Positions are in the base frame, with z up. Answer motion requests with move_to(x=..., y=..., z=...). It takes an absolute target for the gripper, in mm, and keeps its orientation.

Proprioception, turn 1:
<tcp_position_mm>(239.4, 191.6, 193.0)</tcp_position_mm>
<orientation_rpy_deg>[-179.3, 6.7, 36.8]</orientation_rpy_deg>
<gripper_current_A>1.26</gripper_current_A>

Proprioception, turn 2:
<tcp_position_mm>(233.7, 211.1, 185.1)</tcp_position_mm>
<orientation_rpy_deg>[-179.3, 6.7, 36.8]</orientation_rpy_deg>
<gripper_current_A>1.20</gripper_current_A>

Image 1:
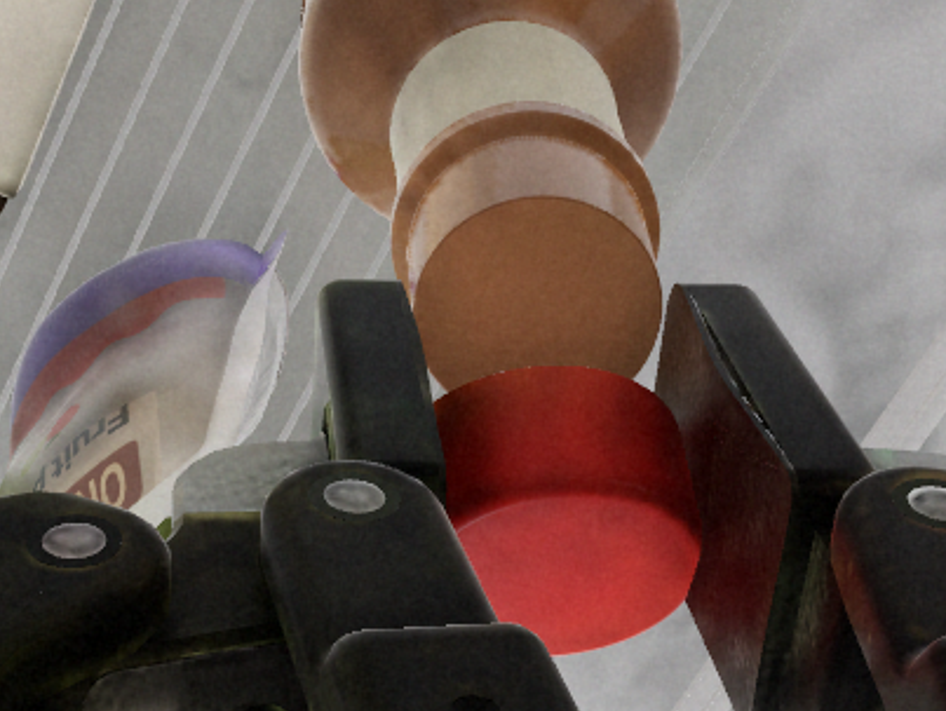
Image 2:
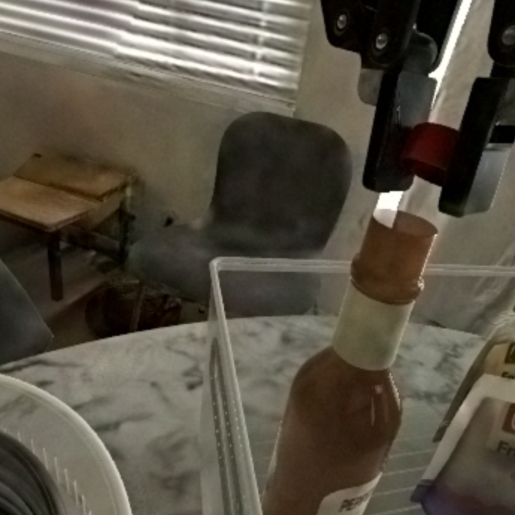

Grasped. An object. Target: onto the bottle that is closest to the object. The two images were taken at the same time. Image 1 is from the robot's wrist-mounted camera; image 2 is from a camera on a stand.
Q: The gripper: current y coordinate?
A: 211.1
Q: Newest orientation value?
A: [-179.3, 6.7, 36.8]
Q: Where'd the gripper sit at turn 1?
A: (239.4, 191.6, 193.0)
